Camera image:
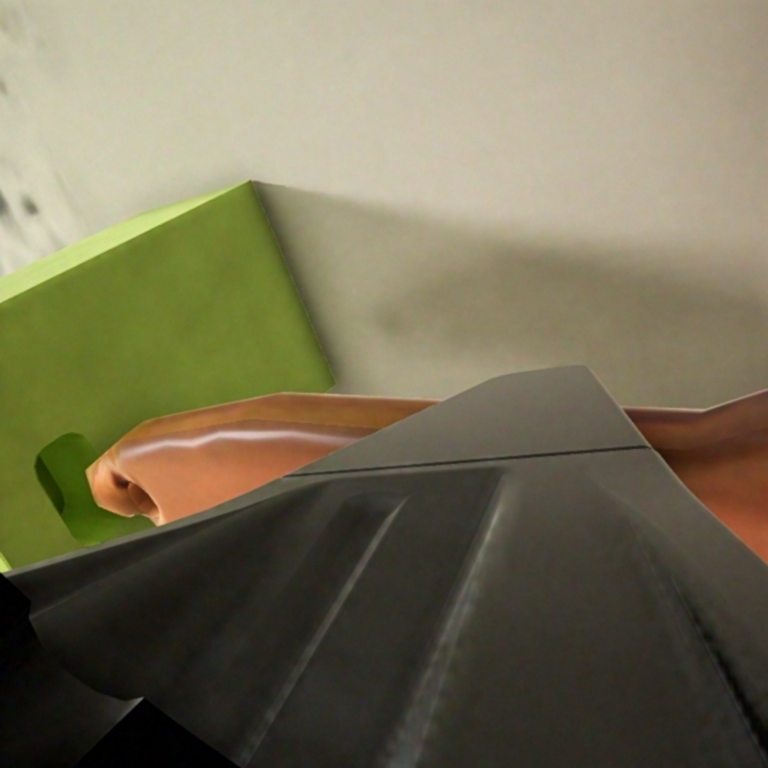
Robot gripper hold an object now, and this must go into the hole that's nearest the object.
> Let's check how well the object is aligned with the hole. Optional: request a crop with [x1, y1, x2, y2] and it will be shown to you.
[0, 310, 350, 660]
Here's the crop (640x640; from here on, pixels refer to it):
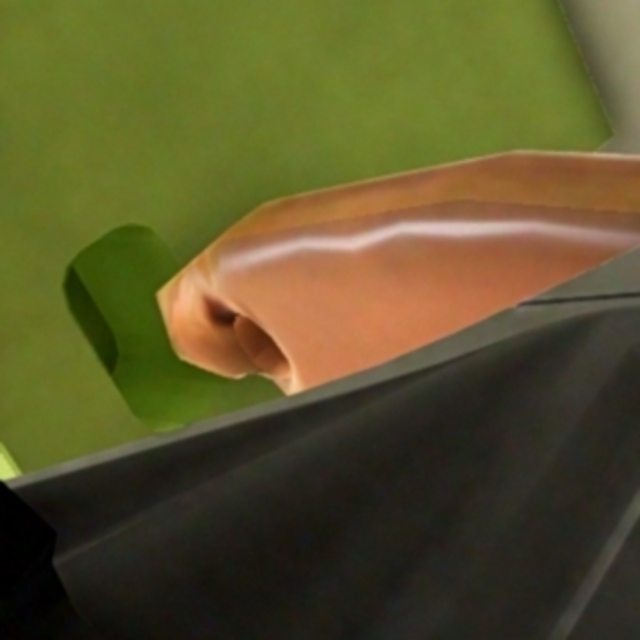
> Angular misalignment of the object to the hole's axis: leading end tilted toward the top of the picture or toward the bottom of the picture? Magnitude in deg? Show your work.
Leading end at [178, 298]
30 mm back along its center line: [364, 311]
If it were straight, that would be at [360, 311]
The difference has a component of 0.1 px toward the bottom of the picture
At about 11.22 px/mm, that's 0.1 / 11.22 = 0.0 mm
Its tail end leans asin(0.0 / 30) = 0° that way
So: 0 degrees
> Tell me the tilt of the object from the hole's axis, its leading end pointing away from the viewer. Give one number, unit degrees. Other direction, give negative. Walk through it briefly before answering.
If it were straight, the object would be seen about 31° from end-on
It's seen about 32° from end-on
Its tail end leans 32 - 31 = 1° away from the viewer, so its leading end points toward the viewer
So: -1
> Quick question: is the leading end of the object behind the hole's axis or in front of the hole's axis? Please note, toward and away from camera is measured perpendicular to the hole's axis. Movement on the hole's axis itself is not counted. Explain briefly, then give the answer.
Leading end at [178, 298], hole at [150, 328]
Gap along the axis ≈ 9.0 mm
Pushed straight in, it lands at [132, 295]
Its miss has a component of 22.2 px toward the viewer
Scale that way ≈ 8.62 px/mm
Offset = 22.2 / 8.62 = 2.6 mm
So: in front
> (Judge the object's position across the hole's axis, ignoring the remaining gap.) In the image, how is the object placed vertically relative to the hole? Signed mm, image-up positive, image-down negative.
+3.4 mm
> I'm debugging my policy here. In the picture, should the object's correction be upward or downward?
Downward
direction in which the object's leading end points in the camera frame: [-0.79, 0.03, 0.61]
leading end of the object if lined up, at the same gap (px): [196, 333]
